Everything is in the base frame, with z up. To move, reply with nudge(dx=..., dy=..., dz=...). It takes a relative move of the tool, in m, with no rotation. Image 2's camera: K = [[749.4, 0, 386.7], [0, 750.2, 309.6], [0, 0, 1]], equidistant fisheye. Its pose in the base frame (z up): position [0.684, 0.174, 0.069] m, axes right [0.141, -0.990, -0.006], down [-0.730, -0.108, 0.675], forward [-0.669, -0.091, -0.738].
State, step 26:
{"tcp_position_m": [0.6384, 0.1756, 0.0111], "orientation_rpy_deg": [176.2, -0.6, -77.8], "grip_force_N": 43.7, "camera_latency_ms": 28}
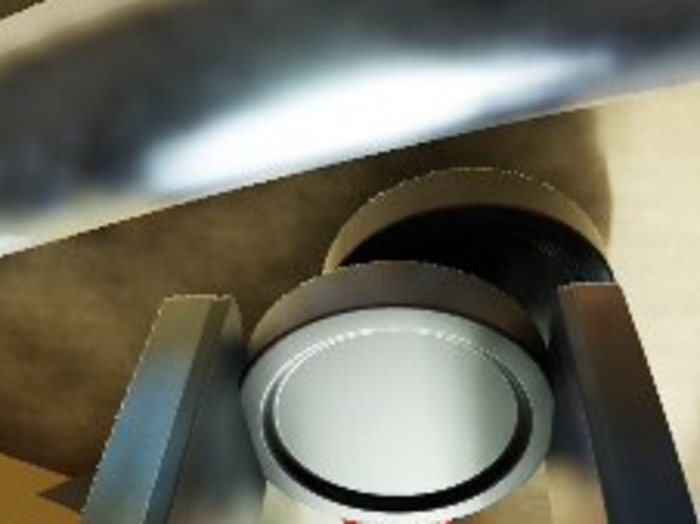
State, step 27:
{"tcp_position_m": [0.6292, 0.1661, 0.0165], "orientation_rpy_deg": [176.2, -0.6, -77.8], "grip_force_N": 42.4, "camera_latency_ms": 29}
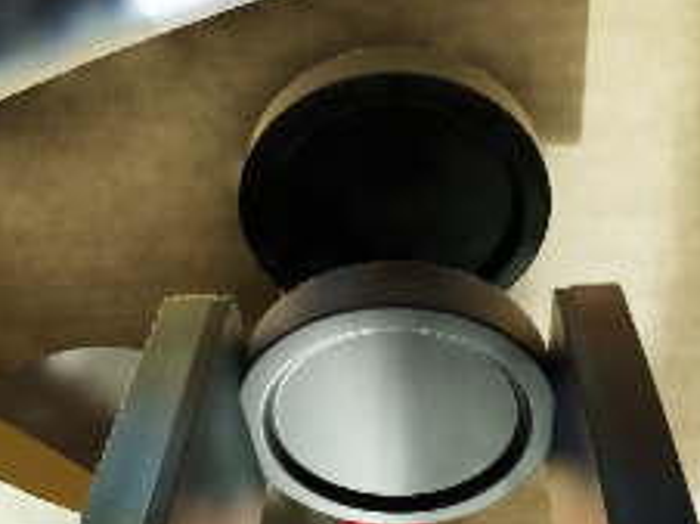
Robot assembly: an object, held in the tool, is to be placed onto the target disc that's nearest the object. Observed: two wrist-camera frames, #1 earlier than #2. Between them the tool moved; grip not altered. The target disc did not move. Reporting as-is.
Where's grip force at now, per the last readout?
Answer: 42.4 N

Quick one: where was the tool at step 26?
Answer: [0.6384, 0.1756, 0.0111]

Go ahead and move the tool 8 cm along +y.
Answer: nudge(dx=0.0000, dy=0.0800, dz=0.0000)
